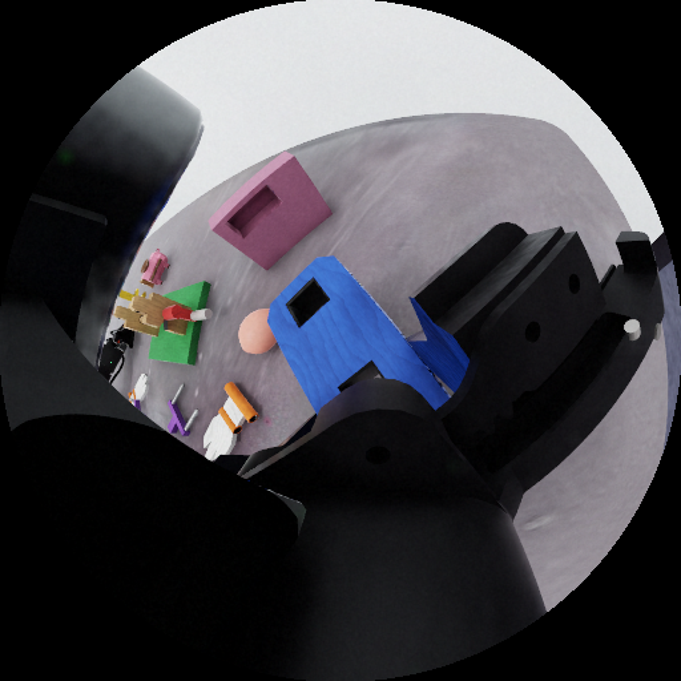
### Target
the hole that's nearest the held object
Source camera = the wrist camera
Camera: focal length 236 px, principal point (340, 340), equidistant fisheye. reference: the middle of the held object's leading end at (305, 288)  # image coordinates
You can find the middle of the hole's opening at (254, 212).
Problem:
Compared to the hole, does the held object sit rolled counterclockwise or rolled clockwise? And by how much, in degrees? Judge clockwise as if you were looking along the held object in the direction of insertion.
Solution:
counterclockwise, 5 deg
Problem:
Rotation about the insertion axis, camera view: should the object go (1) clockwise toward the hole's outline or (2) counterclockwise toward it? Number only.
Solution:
1
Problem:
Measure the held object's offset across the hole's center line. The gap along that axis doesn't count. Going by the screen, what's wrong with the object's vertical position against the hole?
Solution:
It's high
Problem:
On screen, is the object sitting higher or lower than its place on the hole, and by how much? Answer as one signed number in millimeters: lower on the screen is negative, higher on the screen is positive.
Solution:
+7.5 mm
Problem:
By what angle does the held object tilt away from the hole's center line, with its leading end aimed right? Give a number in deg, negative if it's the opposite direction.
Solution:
1
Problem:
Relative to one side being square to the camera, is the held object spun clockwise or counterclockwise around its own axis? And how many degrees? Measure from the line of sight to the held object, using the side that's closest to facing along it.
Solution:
counterclockwise, 15 deg
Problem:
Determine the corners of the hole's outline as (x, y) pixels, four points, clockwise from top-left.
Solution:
(224, 224), (267, 184), (283, 202), (243, 238)
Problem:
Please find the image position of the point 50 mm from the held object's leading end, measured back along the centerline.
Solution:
(346, 349)
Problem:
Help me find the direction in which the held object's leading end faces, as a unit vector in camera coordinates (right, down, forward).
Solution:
[-0.52, -0.75, 0.40]
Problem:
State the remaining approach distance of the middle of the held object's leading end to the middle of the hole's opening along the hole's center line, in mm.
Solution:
Unclear from this far: roughly 123 to 151 mm. A closer look would help.
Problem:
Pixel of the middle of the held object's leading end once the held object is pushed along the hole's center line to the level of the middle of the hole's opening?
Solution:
(247, 208)
